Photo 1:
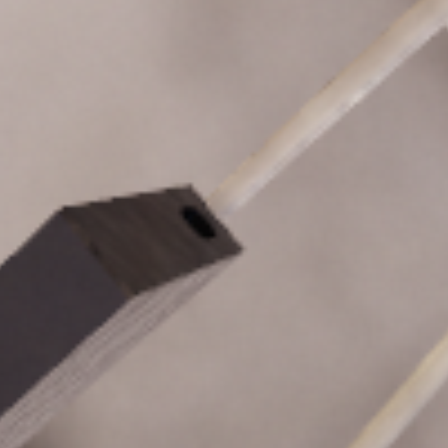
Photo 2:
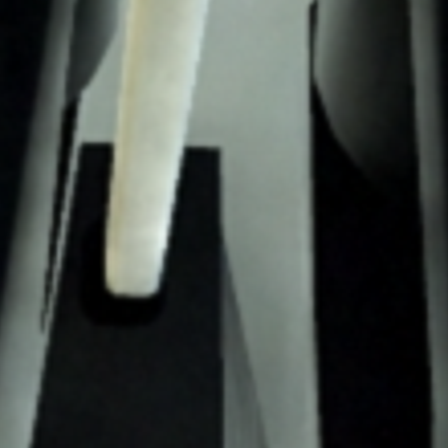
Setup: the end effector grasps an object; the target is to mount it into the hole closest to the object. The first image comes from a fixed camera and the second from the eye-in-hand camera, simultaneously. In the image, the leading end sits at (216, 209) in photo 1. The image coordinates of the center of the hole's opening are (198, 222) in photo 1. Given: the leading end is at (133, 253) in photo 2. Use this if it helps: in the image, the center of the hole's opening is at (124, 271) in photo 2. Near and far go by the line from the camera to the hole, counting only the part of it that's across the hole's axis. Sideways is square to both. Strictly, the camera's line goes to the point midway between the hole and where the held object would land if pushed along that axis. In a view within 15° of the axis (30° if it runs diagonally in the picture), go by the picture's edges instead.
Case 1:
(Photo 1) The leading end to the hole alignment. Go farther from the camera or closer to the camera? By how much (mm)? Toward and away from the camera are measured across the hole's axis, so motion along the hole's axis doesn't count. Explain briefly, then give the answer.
Photo 1: leading end at (216, 209), hole at (198, 222)
Photo 2: leading end at (133, 253), hole at (124, 271)
Let g be the gap along the axis, d the offset away from photo 1's camera, and s the offset downward in photo 1
s ≈ 0.3 mm
In photo 1 it looks 3.0 mm out along the axis: 0.95 g + 0.3 d = 3.0
In photo 2 it looks 1.1 mm out along the axis: 0.45 g + 0.86 d + 0.24 s = 1.1
Solving: g = 3.3 mm, d = -0.5 mm
Answer: Farther, 0.5 mm
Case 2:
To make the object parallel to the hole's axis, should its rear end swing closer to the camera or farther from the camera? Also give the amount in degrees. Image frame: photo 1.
Farther, 4°
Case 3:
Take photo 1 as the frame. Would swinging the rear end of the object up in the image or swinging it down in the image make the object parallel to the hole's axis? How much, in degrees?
Down, 2°
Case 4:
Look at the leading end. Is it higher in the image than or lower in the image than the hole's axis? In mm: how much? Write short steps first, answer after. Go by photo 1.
Leading end at (216, 209), hole at (198, 222)
Gap along the axis ≈ 3.3 mm
Pushed straight in, it lands at (198, 225)
Its miss has a component of 2.0 px down in the image
Scale that way ≈ 7.57 px/mm
Offset = 2.0 / 7.57 = 0.3 mm
Answer: Lower, 0.3 mm
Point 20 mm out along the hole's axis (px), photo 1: (310, 124)
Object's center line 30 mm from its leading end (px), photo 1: (384, 53)
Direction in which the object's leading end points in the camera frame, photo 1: [-0.69, 0.59, 0.42]
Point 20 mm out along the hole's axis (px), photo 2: (149, 106)
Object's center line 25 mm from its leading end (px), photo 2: (156, 63)
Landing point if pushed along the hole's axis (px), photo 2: (129, 278)
